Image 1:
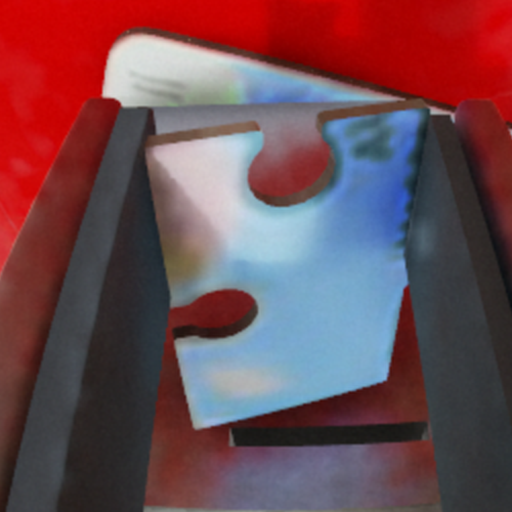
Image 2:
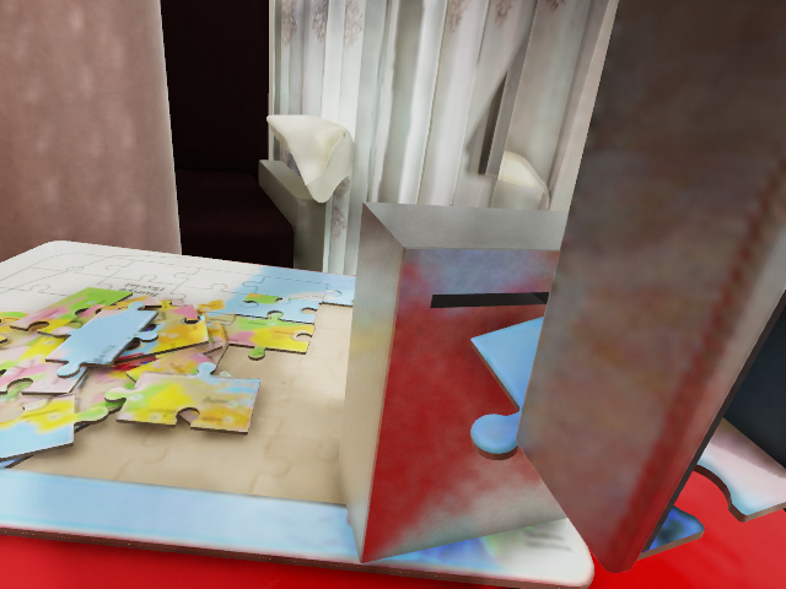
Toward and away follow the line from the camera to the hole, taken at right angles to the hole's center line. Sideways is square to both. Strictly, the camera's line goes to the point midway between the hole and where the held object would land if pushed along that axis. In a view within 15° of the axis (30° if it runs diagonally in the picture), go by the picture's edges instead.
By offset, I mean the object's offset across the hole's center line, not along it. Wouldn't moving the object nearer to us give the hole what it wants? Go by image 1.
Yes

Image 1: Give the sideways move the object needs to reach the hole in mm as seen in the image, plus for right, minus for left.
+6 mm

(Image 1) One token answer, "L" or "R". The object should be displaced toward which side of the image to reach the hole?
R

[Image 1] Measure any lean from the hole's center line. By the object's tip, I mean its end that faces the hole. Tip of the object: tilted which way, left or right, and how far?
3° to the left

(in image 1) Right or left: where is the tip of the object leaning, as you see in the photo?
left

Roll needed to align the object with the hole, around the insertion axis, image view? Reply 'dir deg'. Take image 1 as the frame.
cw 16

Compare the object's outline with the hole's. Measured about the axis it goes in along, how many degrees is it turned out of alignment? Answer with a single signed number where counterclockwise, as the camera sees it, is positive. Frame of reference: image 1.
+16 degrees

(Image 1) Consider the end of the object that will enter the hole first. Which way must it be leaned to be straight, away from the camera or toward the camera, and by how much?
Away from the camera, 4°

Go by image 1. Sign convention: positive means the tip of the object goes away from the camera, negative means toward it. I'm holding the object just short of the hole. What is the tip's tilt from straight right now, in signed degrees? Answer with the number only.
-4
